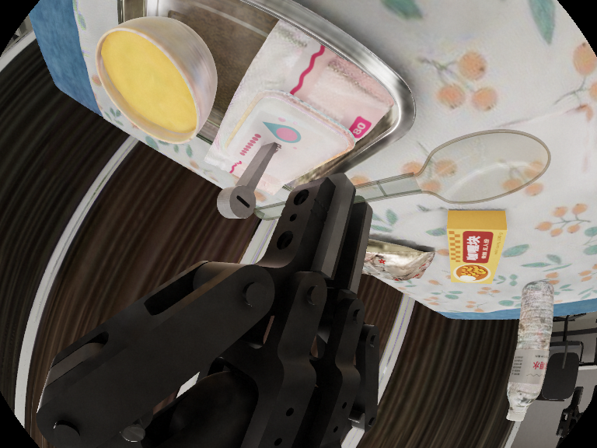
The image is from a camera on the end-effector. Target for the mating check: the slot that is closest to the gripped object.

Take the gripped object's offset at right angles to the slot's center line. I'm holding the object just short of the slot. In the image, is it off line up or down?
down

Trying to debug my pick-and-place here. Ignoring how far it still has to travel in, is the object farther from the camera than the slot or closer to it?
Closer

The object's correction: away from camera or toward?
Away from the camera.

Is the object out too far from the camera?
No

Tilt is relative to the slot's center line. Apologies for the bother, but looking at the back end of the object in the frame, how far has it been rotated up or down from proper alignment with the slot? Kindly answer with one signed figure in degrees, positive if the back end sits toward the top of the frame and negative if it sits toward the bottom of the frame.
+8°

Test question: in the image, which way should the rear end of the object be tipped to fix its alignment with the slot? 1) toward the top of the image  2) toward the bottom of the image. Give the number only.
2

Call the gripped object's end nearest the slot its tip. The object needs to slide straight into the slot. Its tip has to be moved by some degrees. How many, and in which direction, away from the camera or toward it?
2 degrees, toward the camera.

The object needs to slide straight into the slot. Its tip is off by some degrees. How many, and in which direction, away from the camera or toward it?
2 degrees, away from the camera.

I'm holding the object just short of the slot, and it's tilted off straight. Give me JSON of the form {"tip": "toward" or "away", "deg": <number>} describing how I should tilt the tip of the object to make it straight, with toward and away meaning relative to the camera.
{"tip": "toward", "deg": 2}
